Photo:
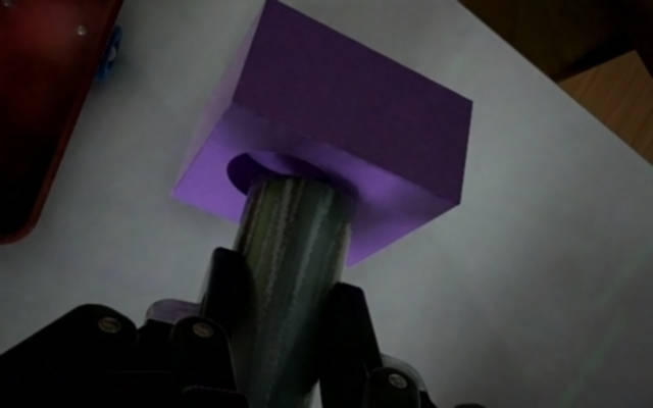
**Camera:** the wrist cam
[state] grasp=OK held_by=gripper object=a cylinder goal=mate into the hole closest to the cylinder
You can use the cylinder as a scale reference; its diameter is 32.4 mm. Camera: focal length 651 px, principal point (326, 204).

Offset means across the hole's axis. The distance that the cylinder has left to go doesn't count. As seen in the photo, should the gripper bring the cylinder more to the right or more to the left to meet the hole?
It should bring it more to the left.
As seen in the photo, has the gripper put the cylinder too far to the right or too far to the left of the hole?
It has put it too far to the right.
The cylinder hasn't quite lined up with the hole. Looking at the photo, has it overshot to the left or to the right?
It has overshot to the right.
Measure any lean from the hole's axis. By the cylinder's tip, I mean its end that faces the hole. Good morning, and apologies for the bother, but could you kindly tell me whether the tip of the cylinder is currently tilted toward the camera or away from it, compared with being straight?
Toward
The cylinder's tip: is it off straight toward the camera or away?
Toward, by 8°.
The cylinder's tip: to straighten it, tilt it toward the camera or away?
Away, by 8°.
